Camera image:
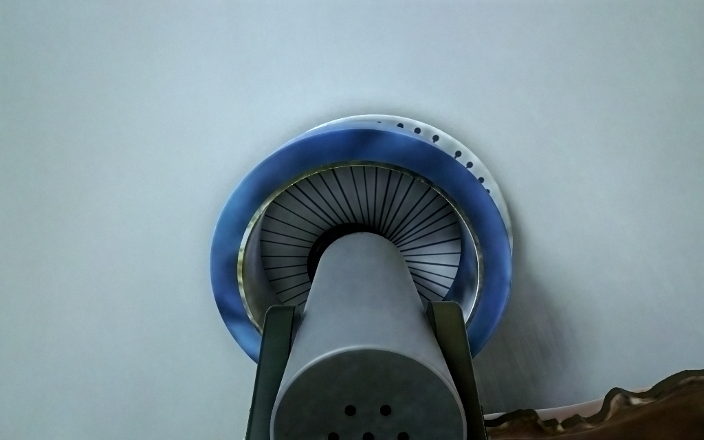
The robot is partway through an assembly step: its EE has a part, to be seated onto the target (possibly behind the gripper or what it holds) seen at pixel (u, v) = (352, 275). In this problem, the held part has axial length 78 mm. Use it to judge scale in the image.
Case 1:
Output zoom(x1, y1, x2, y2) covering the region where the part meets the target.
zoom(170, 60, 550, 440)
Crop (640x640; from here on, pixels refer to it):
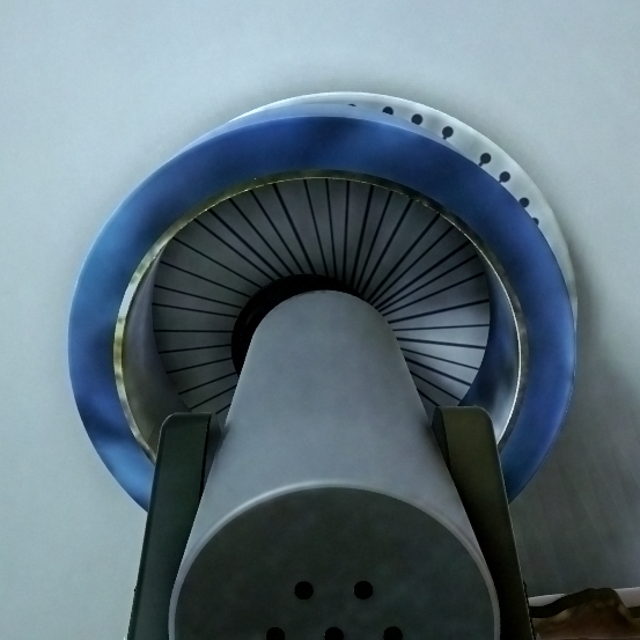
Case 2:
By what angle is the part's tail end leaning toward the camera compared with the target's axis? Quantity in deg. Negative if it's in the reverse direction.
8
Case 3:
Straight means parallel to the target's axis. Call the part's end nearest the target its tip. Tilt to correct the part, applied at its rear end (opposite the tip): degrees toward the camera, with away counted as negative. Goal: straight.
-8°
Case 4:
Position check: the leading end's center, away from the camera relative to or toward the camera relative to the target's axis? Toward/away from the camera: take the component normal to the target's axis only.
Toward
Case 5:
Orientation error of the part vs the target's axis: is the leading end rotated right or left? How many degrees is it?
0°
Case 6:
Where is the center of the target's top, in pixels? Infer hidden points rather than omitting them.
(306, 362)
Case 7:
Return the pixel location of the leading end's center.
(323, 365)
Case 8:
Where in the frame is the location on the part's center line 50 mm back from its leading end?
(328, 486)
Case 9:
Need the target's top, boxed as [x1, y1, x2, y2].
[236, 297, 376, 423]
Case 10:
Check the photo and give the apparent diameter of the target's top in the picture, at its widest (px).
142 px
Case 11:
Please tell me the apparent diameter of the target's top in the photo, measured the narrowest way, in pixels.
126 px
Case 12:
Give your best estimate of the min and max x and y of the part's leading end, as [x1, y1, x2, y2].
[247, 290, 400, 436]
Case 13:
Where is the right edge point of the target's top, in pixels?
(378, 363)
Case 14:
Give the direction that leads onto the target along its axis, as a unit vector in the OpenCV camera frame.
[0.02, -0.32, 0.95]
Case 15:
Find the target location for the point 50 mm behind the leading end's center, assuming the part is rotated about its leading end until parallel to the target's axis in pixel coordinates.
(325, 529)
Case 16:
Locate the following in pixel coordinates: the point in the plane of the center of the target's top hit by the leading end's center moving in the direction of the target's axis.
(323, 358)
